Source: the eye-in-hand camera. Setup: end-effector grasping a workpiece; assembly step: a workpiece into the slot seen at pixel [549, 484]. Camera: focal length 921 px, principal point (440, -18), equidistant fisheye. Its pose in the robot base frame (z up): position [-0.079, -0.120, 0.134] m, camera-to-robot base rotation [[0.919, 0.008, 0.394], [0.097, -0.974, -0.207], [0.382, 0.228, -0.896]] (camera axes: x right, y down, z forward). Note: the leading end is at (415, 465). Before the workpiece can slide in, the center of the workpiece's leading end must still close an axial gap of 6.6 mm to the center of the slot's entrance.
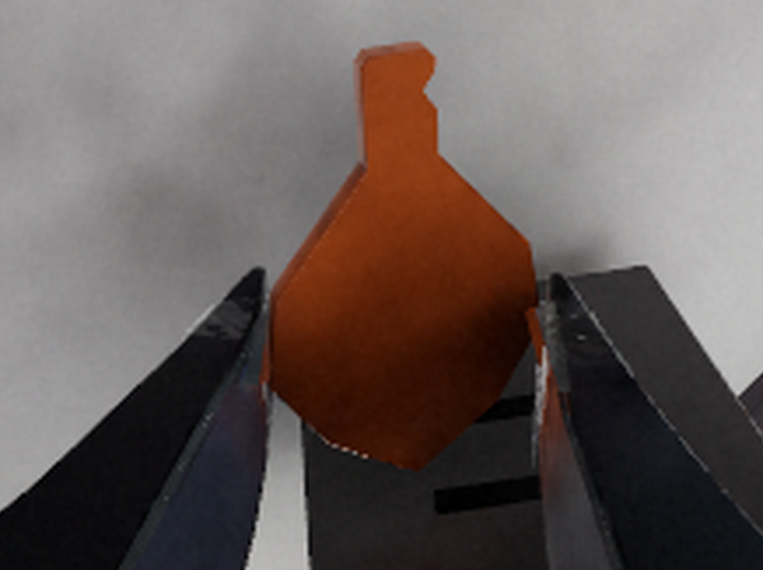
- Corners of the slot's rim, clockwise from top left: (428, 490), (656, 451), (667, 474), (434, 515)
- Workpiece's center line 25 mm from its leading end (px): (406, 315)
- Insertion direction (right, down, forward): [0.03, 0.96, 0.26]
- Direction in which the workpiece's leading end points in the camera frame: [0.03, 0.96, 0.27]
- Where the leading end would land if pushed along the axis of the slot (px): (417, 499)

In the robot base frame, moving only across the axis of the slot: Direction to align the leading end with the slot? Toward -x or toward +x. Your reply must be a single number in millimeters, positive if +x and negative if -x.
16.8

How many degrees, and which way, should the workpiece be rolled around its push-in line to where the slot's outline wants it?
12° clockwise.

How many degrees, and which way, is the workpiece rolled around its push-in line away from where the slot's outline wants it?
12° counterclockwise.

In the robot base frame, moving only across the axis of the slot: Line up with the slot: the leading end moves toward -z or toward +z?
+z

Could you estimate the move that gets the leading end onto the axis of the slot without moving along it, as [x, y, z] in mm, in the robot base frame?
[16.8, 2.4, 5.1]

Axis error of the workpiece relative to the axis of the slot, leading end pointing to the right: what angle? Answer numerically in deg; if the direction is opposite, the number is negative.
-1

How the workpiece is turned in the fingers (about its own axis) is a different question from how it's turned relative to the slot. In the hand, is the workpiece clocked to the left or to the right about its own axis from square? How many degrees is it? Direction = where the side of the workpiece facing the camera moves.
23° right

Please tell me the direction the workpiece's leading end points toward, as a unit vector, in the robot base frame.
[0.14, -0.99, -0.01]

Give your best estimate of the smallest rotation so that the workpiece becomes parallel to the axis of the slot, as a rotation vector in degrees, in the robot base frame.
[-1, 0, 0]
